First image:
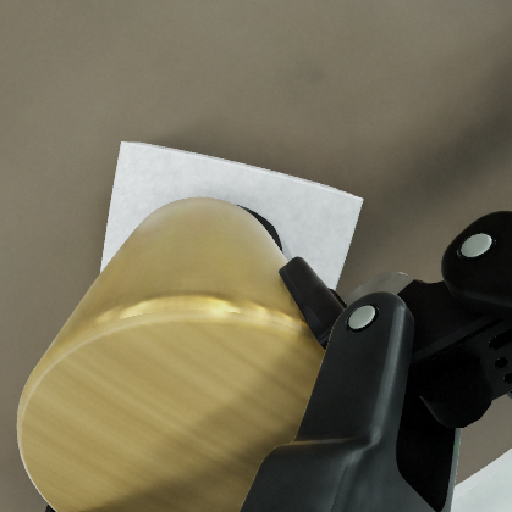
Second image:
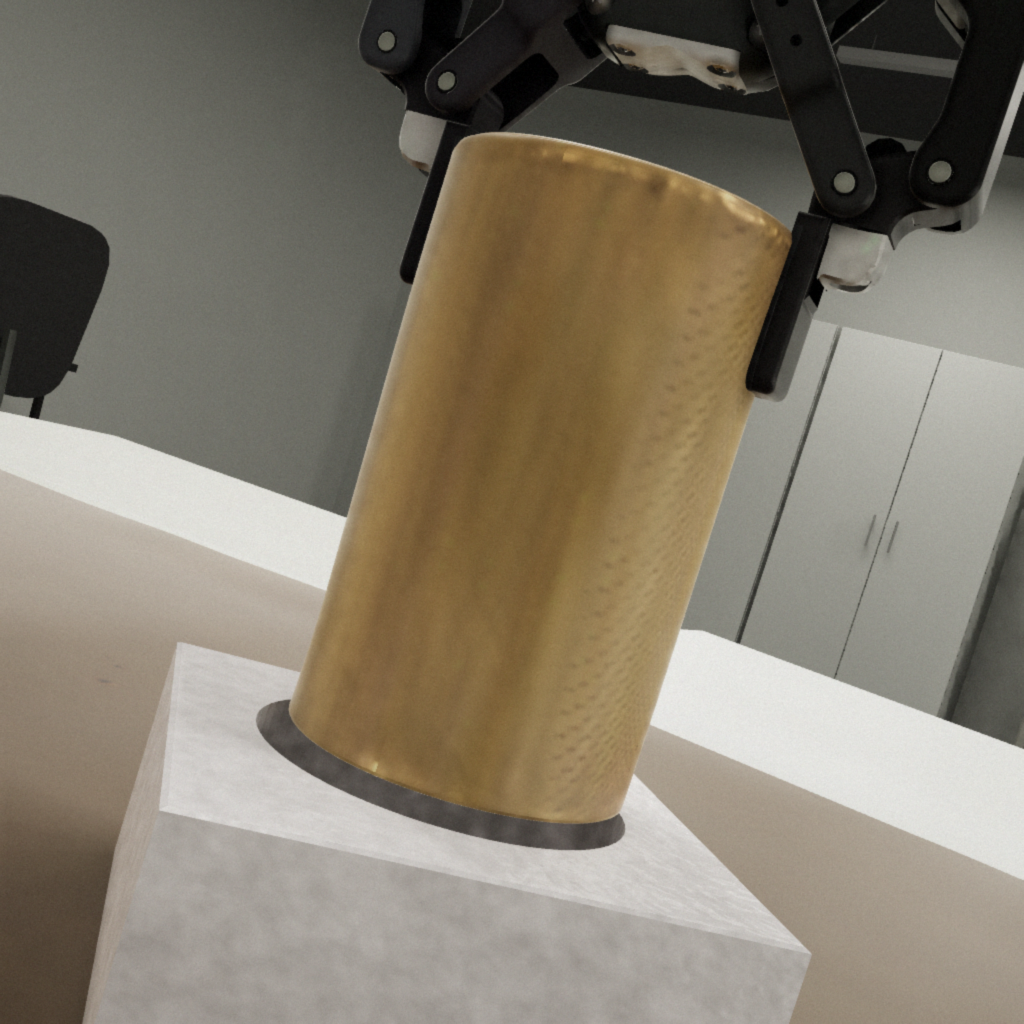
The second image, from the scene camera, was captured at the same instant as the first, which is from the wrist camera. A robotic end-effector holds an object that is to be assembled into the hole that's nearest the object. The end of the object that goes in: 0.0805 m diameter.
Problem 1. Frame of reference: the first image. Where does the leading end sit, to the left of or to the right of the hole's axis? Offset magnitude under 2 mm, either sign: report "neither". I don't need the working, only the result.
left

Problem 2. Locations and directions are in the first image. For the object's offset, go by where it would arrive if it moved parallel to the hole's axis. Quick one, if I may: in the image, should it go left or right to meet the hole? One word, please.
right

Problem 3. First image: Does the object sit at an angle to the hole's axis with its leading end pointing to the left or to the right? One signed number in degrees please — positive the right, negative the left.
-1

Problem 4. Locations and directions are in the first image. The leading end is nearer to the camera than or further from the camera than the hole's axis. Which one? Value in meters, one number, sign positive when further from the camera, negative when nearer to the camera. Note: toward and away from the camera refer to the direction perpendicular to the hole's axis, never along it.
-0.0053

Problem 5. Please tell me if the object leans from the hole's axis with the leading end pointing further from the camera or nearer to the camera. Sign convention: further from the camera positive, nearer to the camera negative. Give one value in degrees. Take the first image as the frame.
0

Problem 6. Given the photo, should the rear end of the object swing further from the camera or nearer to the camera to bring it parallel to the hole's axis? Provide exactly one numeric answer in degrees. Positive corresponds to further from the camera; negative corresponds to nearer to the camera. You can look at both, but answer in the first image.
0
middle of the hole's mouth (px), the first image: [213, 283]
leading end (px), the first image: [200, 274]
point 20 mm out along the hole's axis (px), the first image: [213, 298]
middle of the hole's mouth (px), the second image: [442, 767]
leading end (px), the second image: [454, 754]
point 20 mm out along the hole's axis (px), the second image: [469, 682]
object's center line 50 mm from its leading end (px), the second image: [519, 547]
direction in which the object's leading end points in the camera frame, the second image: [-0.30, 0.95, 0.07]
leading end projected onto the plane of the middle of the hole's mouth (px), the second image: [452, 761]
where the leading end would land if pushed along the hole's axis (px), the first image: [200, 273]
